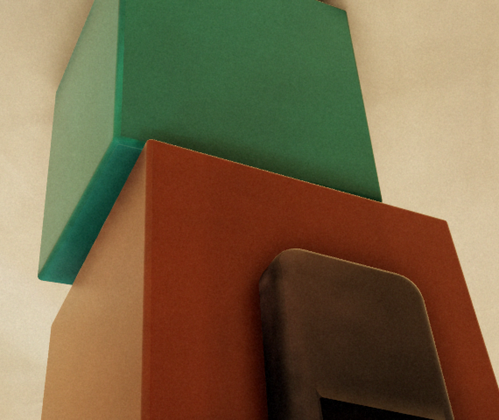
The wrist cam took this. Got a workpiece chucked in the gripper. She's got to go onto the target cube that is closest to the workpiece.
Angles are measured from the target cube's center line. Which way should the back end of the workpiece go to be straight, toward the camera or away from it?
Away from the camera, by 7°.
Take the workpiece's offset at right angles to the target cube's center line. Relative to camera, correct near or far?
Near
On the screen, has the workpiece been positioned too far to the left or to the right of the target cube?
It has been positioned too far to the right.
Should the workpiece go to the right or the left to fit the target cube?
It should go to the left.
